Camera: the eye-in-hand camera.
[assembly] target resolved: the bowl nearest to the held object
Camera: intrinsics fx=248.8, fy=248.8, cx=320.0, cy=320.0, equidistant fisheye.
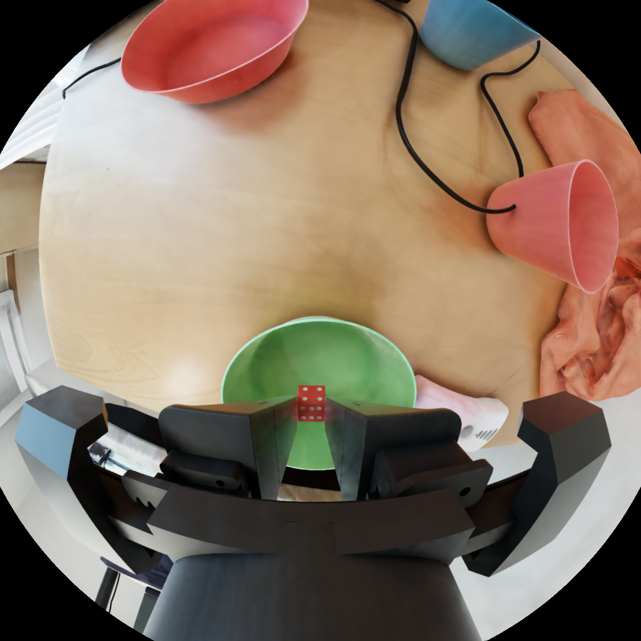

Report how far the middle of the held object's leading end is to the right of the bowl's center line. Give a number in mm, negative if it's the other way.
-4.4
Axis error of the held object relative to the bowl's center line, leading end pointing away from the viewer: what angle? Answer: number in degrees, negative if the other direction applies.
-5.6
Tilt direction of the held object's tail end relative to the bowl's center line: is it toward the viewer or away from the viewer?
Away
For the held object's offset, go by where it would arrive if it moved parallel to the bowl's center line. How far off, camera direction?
15.7 mm too close to the camera.
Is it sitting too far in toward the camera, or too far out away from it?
Too far in toward the camera
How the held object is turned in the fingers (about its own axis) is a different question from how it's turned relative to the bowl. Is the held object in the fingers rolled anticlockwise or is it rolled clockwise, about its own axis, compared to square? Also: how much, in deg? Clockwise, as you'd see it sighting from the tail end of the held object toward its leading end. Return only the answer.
0.0°
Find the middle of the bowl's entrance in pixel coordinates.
(319, 412)
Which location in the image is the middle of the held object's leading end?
(311, 394)
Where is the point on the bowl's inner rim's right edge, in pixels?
(412, 405)
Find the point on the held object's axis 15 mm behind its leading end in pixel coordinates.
(311, 414)
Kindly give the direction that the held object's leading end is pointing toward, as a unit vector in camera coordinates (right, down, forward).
[-0.02, -0.44, 0.90]
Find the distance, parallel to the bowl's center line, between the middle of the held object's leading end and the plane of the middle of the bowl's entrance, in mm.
1.7 mm
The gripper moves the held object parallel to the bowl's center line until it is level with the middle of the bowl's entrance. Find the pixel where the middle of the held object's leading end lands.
(311, 392)
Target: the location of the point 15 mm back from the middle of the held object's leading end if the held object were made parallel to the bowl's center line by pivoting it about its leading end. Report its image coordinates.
(311, 412)
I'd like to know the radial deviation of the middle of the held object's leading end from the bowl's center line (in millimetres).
16.3 mm
